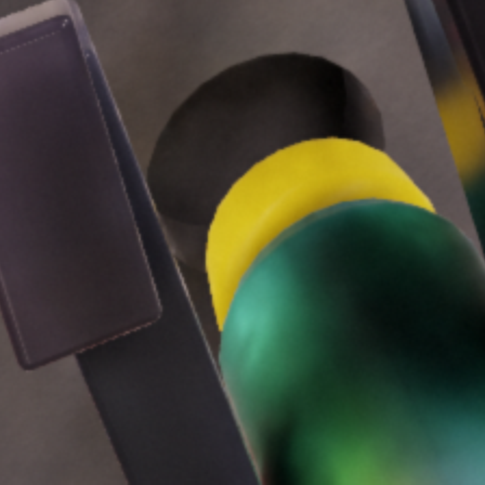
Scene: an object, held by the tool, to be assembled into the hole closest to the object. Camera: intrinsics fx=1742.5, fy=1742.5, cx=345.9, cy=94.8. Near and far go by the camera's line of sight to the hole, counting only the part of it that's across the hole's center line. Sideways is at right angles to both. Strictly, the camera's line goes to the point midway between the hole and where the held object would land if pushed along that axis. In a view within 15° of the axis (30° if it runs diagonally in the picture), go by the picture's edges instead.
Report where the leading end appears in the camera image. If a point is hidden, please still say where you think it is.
(303, 221)
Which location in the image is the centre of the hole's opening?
(268, 169)
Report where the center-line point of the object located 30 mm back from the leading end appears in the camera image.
(414, 411)
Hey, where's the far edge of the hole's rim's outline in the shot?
(325, 252)
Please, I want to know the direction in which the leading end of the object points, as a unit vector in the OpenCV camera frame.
[-0.36, -0.53, 0.77]
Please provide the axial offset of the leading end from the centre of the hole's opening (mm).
8.3 mm
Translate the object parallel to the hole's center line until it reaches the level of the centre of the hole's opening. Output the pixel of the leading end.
(276, 182)
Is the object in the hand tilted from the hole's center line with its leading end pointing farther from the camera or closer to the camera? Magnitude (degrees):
Closer, 4°
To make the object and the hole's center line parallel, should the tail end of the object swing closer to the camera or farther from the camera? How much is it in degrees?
Closer, 4°
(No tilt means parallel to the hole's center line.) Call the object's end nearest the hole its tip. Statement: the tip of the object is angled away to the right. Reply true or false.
true
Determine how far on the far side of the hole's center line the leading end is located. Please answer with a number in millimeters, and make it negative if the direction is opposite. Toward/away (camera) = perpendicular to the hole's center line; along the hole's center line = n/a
2.1
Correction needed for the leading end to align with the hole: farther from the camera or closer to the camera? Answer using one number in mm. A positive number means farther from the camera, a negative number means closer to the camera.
-2.1
